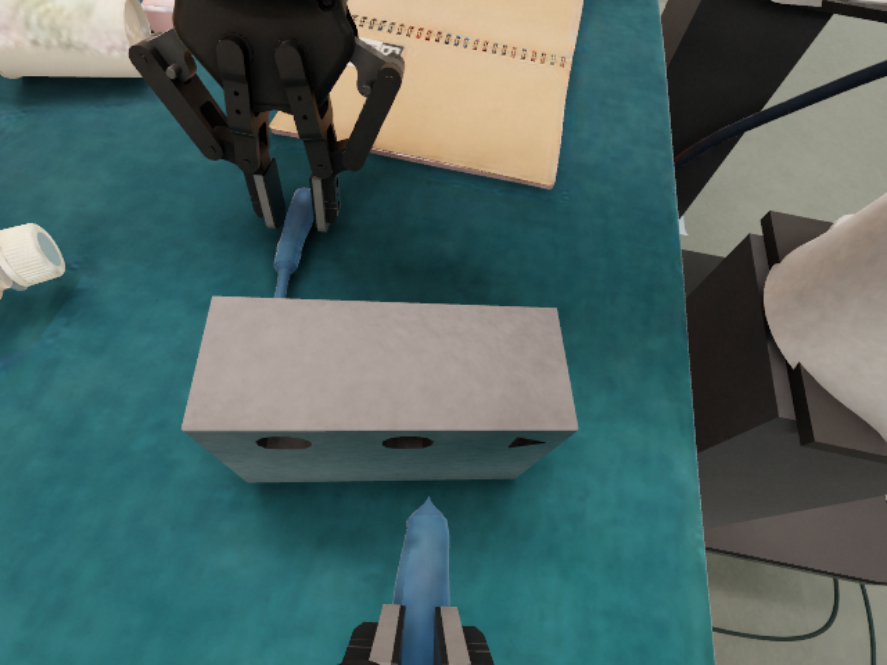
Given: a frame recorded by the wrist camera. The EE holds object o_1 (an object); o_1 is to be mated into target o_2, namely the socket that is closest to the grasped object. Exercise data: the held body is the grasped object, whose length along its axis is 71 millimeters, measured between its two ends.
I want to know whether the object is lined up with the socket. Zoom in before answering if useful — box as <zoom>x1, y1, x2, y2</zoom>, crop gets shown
<zoom>260, 305, 620, 665</zoom>
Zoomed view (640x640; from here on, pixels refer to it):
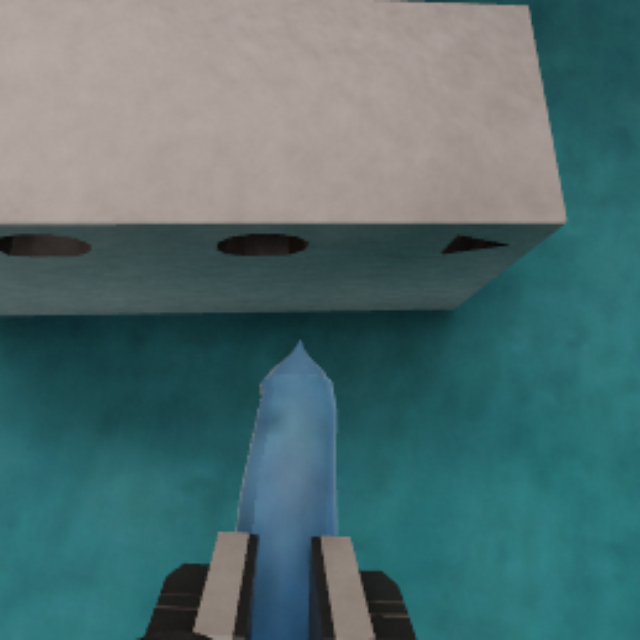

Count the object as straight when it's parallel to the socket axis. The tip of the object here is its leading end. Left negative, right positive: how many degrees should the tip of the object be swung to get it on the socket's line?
-6°

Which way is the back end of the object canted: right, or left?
It's canted left.

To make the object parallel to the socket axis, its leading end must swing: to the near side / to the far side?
near side

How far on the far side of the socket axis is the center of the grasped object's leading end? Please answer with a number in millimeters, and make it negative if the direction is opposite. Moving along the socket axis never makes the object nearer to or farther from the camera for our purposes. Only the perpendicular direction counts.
+0.5

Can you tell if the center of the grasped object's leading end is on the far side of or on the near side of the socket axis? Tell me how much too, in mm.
0.5 mm to the far side

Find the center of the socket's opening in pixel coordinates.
(262, 246)

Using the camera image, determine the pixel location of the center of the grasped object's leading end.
(300, 338)

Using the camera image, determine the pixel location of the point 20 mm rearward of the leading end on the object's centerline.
(292, 449)

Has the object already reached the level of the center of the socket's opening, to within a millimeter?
no

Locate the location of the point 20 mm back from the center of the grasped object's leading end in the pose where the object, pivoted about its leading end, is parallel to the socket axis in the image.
(303, 451)

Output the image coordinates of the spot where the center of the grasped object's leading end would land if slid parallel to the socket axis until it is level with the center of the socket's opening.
(298, 245)
